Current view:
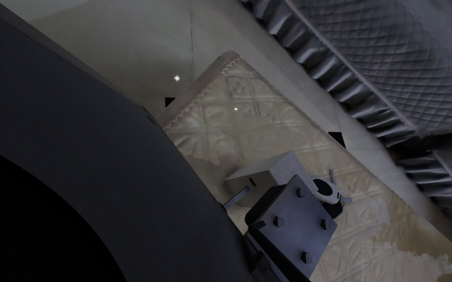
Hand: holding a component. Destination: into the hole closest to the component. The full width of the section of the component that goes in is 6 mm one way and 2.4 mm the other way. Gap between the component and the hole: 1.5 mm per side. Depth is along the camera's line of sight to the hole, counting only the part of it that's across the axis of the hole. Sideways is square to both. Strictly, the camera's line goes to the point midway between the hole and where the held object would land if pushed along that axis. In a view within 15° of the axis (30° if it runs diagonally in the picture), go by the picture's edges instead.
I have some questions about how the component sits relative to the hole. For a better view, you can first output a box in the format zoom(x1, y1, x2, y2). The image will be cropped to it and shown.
zoom(200, 130, 300, 230)
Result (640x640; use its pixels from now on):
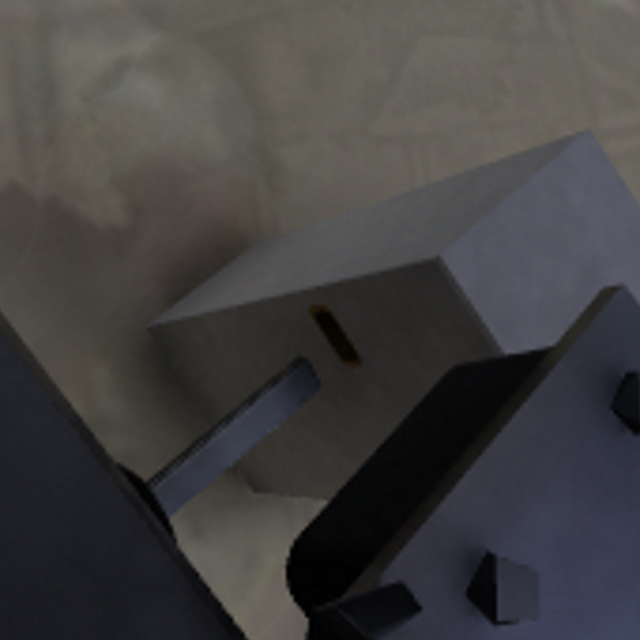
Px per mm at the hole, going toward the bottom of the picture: 6.9
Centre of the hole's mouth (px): (335, 336)
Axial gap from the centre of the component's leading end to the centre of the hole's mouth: 5.0 mm
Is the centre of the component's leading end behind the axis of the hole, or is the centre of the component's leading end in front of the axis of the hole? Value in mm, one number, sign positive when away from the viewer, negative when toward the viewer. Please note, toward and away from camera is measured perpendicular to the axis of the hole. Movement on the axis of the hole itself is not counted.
3.4
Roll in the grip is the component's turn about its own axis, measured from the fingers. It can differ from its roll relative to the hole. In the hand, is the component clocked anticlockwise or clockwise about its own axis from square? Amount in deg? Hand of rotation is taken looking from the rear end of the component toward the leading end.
Hard to tell from this view: somewhere between 52° clockwise and 10° clockwise. A closer look or another angle would help.
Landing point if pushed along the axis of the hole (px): (334, 350)
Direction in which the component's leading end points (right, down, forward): [0.77, -0.51, 0.38]
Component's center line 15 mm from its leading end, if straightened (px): (239, 431)
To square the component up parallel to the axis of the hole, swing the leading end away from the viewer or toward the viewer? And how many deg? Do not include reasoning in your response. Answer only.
5° away
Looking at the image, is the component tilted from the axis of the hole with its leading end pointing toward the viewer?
Yes
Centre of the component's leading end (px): (311, 369)
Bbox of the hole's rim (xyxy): [313, 310, 358, 361]
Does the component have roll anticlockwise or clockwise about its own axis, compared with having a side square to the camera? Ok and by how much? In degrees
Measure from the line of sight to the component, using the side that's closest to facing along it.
Unclear from this view: somewhere between 45° clockwise and 3° clockwise. I'd look again from closer, or from another side.
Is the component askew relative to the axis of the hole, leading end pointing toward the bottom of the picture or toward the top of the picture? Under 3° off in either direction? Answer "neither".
neither
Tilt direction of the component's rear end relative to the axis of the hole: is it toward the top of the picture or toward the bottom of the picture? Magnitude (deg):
0°
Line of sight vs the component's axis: 71°
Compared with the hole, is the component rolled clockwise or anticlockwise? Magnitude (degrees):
Unclear from this view: somewhere between 33° clockwise and 9° anticlockwise. A closer look or another angle would help.
